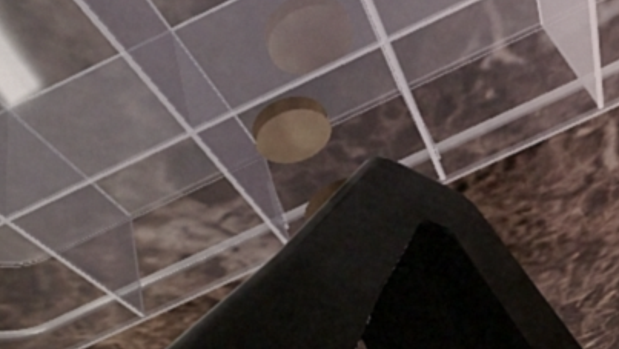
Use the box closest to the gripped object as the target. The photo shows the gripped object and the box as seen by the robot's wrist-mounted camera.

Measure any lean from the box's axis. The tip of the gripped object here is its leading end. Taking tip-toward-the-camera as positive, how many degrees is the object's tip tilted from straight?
-4.3 degrees
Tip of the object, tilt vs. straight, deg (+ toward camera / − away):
-4.3°
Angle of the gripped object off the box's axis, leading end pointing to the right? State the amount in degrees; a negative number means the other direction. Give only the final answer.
0.7
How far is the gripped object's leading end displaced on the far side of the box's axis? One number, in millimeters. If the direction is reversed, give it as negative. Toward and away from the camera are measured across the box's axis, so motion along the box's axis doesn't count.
6.0
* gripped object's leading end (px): [345, 200]
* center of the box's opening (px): [333, 159]
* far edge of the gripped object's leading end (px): [354, 225]
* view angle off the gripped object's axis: 50.1 degrees
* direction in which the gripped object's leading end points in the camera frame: [-0.26, -0.69, 0.68]
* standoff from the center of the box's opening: 2.5 mm
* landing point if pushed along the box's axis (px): [339, 186]
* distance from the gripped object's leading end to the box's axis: 6.0 mm
